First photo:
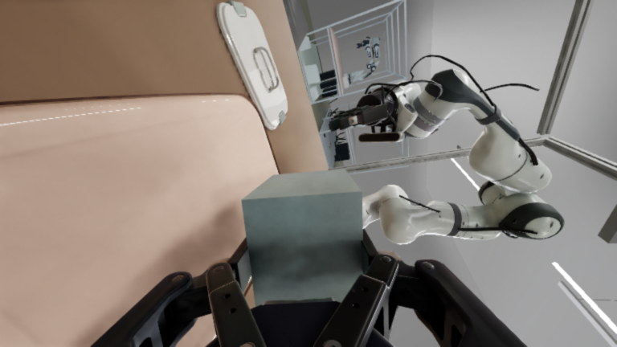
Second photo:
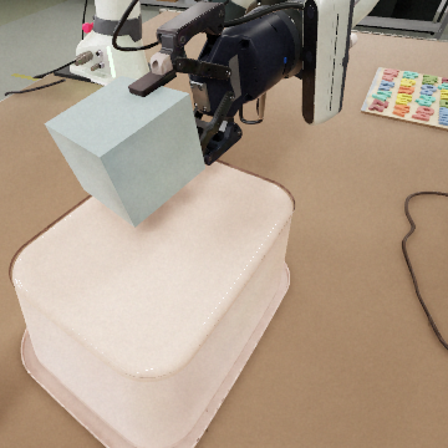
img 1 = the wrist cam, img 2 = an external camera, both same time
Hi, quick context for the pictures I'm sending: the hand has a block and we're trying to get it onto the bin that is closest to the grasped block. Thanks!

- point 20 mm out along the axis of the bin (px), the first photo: (237, 199)
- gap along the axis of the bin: 42.1 mm
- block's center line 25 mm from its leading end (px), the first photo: (293, 230)
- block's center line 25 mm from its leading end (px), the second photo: (134, 160)
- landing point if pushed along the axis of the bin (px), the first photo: (228, 233)

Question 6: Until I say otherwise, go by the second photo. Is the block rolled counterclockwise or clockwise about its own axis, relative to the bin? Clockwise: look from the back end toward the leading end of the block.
clockwise

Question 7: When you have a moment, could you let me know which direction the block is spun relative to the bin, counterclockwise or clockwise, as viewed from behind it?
Clockwise
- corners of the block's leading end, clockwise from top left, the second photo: (84, 190), (148, 141), (206, 168), (135, 228)
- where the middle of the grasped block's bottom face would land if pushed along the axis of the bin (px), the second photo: (144, 211)
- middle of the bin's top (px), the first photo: (220, 201)
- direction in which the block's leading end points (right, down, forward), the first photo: [-1.00, 0.07, 0.05]
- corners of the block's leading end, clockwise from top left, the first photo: (240, 199), (271, 174), (279, 249), (256, 317)

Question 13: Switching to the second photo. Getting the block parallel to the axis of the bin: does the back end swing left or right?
right

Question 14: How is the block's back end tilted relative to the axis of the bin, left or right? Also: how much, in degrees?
15° left

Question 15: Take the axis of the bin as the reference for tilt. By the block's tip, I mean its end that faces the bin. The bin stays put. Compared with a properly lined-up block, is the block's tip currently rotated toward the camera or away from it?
The tip is rotated 3° away from the camera.

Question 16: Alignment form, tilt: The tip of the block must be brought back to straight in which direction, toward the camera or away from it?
The tip must be brought back 3° toward the camera.
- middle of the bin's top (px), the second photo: (163, 227)
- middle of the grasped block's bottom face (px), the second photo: (142, 179)
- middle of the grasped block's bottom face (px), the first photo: (265, 231)

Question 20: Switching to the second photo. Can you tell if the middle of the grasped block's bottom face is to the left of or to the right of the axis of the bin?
left

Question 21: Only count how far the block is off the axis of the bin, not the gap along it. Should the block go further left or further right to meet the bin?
right

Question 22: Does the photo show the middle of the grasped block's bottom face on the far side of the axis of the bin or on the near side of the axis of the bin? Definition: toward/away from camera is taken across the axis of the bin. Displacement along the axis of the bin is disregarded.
far side

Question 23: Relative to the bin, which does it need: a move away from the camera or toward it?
toward
